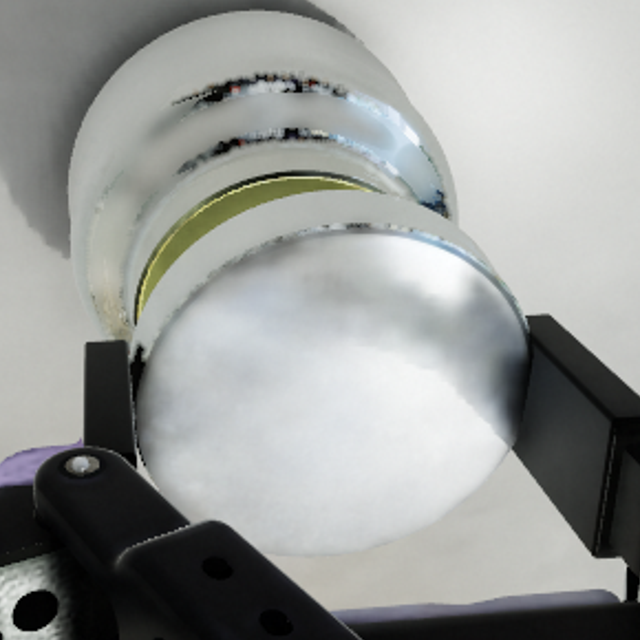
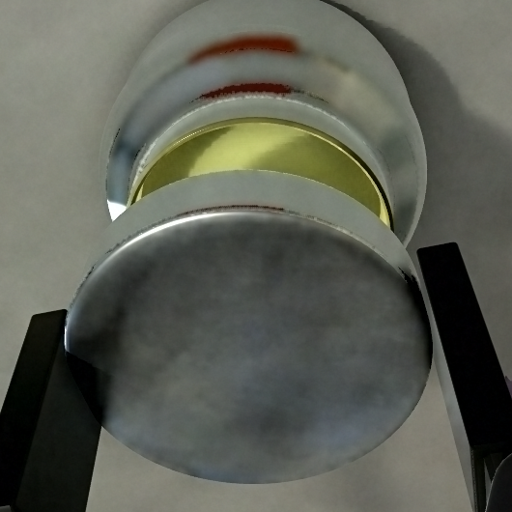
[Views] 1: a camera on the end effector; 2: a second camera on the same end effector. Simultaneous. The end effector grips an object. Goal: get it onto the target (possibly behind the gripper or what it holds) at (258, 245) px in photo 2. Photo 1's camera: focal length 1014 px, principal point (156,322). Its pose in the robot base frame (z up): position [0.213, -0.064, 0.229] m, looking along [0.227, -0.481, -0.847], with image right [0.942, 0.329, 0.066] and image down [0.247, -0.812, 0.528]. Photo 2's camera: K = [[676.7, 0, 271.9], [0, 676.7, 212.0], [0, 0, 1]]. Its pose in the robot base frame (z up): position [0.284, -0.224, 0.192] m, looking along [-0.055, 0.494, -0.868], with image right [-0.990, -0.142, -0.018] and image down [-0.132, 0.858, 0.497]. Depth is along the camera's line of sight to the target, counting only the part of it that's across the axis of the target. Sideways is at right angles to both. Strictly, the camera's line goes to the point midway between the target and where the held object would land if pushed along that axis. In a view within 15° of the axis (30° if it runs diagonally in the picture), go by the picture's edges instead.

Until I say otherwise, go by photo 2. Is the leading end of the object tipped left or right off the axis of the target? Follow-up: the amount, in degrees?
0°
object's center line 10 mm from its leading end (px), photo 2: (248,356)
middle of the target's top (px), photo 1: (288,315)
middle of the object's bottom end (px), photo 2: (250,319)
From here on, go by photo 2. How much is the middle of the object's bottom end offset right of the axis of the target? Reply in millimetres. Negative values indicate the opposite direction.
-0.5
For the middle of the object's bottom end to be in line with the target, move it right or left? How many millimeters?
right, 0.5 mm
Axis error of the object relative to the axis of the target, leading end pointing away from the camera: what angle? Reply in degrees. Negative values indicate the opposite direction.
-1
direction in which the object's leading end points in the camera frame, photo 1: [-0.07, -0.51, 0.86]
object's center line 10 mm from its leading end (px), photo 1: (331,400)
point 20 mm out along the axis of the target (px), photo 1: (308,377)
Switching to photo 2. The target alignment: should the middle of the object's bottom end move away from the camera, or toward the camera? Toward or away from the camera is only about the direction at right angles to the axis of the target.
toward
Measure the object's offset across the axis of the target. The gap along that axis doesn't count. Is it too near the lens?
No
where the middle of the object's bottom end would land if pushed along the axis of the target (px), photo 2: (255,257)
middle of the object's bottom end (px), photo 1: (319,365)
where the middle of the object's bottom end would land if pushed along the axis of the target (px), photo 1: (296,301)
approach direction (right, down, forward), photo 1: [-0.07, -0.53, 0.85]
